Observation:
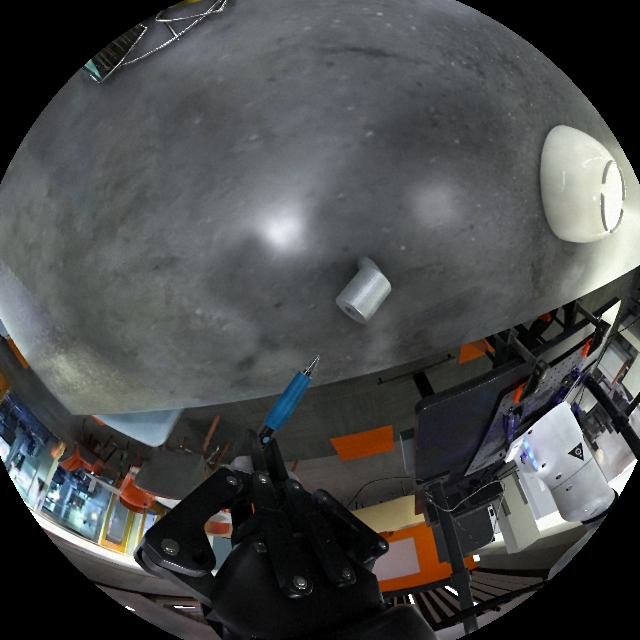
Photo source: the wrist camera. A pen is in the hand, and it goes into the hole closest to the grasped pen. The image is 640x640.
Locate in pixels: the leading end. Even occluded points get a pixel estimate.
(318, 355)
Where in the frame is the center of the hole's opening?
(350, 311)
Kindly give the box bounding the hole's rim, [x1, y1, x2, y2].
[344, 306, 356, 316]
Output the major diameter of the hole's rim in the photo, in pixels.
15
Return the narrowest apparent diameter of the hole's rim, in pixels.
4
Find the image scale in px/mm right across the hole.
1.5
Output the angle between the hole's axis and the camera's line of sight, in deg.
75
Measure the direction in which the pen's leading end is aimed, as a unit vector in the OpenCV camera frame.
[0.55, -0.83, 0.15]
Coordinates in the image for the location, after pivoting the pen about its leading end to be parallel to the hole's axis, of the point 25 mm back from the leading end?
(292, 386)
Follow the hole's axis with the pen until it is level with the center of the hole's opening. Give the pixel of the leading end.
(353, 312)
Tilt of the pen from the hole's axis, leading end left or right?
Left
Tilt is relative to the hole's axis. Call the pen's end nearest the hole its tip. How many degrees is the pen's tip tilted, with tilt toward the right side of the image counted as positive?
-6°
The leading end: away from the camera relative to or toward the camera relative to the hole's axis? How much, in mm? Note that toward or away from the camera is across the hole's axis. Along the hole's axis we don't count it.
Can't tell exactly from this view: probably between 5.0 mm toward and 6.0 mm away. A closer look or another angle would help.
